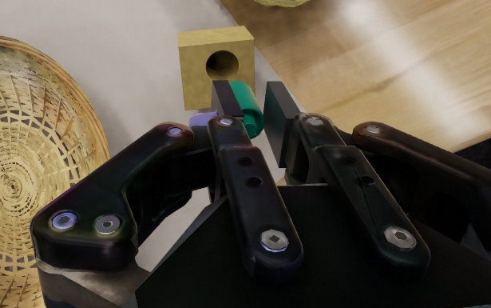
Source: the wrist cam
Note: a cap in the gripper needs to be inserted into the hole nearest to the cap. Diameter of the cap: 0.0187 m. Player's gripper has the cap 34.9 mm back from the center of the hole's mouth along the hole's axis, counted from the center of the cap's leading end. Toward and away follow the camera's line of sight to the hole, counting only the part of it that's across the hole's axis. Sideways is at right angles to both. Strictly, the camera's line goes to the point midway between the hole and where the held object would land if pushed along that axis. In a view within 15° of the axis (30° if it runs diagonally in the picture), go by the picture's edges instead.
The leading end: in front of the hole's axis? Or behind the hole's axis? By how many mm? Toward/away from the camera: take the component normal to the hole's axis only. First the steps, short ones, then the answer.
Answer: Leading end at (235, 98), hole at (222, 66)
Gap along the axis ≈ 34.9 mm
Pushed straight in, it lands at (226, 75)
Its miss has a component of 9.7 px away from the viewer
Scale that way ≈ 1.58 px/mm
Offset = 9.7 / 1.58 = 6.1 mm
=> 6.1 mm behind
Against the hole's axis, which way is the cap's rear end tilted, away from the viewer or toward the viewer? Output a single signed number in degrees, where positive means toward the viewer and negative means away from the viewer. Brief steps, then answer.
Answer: Leading end at (235, 98)
30 mm back along its center line: (246, 124)
If it were straight, that would be at (245, 124)
The difference has a component of 0.2 px toward the viewer
At about 1.99 px/mm, that's 0.2 / 1.99 = 0.1 mm
Its rear end leans asin(0.1 / 30) = 0° that way
=> 0
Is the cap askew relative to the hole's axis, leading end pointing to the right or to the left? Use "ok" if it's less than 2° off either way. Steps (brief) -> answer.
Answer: Leading end at (235, 98)
30 mm back along its center line: (246, 124)
If it were straight, that would be at (245, 124)
The difference has a component of 0.8 px to the right
At about 2.29 px/mm, that's 0.8 / 2.29 = 0.3 mm
Its rear end leans asin(0.3 / 30) = 1° that way, so its leading end points to the left
=> ok
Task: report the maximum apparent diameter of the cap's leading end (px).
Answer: 37
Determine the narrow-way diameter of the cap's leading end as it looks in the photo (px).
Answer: 33
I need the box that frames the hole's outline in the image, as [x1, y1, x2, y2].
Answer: [205, 50, 238, 82]
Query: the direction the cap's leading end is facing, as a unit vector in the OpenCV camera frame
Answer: [-0.04, -0.41, 0.91]
